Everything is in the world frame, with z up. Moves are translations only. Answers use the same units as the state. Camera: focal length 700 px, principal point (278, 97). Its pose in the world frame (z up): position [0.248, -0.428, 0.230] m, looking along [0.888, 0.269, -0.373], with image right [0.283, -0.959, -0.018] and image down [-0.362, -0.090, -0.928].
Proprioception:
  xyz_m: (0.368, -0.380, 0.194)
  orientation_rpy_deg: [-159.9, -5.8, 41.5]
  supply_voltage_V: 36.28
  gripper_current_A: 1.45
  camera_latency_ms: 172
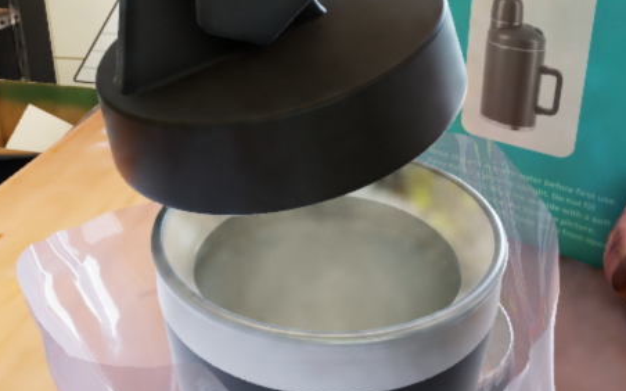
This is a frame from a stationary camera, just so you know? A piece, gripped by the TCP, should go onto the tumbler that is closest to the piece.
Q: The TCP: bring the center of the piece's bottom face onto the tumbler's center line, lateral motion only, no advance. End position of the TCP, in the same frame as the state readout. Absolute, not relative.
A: (0.355, -0.392, 0.194)

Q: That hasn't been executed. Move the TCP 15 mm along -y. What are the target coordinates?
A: (0.368, -0.395, 0.194)
